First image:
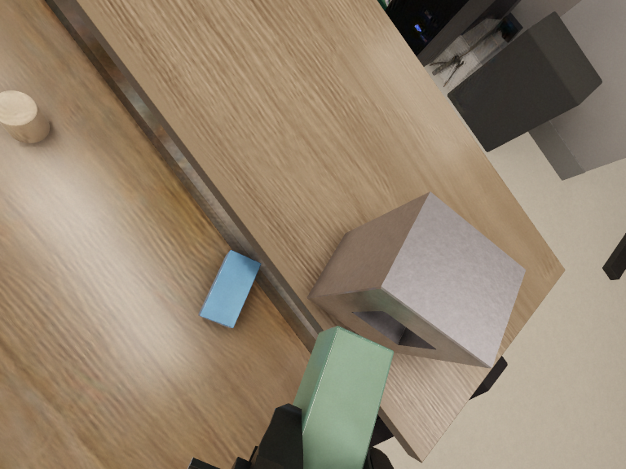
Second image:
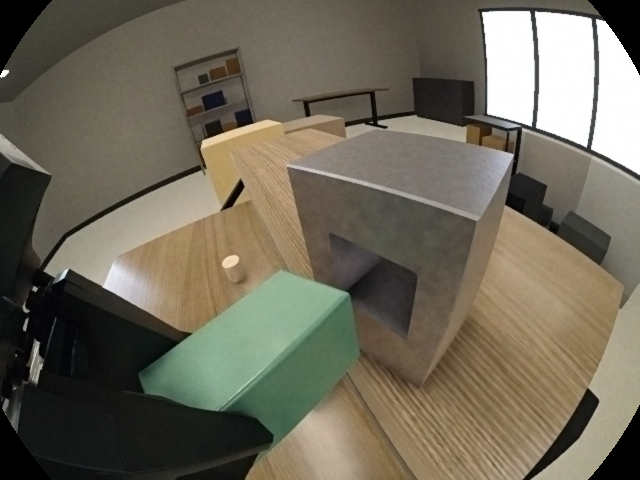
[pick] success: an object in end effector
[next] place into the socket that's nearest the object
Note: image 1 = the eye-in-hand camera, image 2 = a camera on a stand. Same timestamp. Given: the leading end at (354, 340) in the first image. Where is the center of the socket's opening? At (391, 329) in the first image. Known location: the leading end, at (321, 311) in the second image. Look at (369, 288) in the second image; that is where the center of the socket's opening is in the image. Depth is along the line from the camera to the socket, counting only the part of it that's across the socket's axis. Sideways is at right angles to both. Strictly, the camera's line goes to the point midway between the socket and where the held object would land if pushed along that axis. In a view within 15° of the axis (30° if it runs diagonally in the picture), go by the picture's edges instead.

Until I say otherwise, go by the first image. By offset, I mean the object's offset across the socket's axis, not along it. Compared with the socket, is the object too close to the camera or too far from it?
Too far
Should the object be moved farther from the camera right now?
No
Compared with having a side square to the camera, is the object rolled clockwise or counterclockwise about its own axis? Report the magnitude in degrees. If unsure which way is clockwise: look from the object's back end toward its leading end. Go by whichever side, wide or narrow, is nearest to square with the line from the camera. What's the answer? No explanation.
clockwise, 18°
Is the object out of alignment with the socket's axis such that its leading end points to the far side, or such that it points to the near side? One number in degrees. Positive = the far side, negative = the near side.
1
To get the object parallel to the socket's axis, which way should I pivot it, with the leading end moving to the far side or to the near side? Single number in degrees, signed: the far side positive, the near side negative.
-1
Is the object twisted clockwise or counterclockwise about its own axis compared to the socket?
counterclockwise
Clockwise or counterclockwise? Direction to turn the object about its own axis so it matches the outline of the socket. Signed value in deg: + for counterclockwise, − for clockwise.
-8
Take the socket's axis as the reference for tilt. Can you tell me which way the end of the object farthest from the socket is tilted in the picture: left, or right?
Right
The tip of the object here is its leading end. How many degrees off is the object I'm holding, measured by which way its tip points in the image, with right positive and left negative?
-9°
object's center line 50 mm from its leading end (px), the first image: (320, 450)
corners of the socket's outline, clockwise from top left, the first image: (351, 311), (383, 310), (437, 350), (397, 344)
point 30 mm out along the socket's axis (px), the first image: (364, 386)
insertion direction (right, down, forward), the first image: [0.50, -0.78, 0.37]
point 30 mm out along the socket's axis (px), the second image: (299, 350)
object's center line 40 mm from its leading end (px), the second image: (232, 391)
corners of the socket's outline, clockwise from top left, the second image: (327, 230), (418, 274), (406, 340), (339, 297)
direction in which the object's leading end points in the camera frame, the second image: [0.64, -0.46, 0.61]
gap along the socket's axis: 13.1 mm
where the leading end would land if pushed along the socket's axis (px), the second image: (347, 289)
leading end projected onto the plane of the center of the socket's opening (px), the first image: (366, 317)
